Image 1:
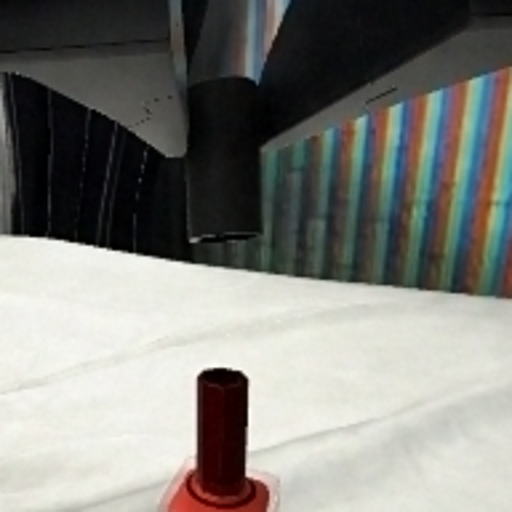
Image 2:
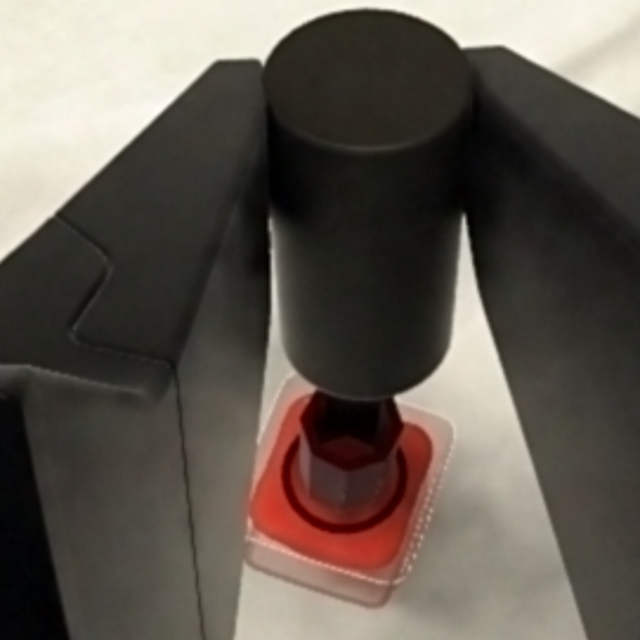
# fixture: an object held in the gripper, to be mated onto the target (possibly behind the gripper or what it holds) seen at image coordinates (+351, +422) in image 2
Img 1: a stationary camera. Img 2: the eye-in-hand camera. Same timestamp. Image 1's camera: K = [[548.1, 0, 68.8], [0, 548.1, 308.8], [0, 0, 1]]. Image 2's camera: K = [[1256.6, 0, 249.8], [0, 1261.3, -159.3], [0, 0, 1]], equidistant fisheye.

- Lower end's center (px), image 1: (225, 238)
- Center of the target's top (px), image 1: (222, 377)
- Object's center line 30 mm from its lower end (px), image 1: (220, 109)
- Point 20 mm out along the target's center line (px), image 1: (223, 301)
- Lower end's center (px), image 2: (366, 330)
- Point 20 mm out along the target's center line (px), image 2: (358, 378)
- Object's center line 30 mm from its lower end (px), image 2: (366, 114)
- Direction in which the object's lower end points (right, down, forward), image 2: [0.06, 0.84, 0.53]
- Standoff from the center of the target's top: 35.1 mm
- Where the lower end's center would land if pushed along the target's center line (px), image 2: (353, 417)
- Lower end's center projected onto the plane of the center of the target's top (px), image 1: (223, 376)
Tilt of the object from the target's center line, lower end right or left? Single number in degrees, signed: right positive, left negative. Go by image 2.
+1
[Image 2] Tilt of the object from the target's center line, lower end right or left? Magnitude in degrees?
Right, 1°
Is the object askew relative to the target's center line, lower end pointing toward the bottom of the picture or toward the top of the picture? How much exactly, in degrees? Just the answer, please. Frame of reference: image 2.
Down, 17°
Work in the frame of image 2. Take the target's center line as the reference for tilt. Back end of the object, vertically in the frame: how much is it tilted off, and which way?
17°, up
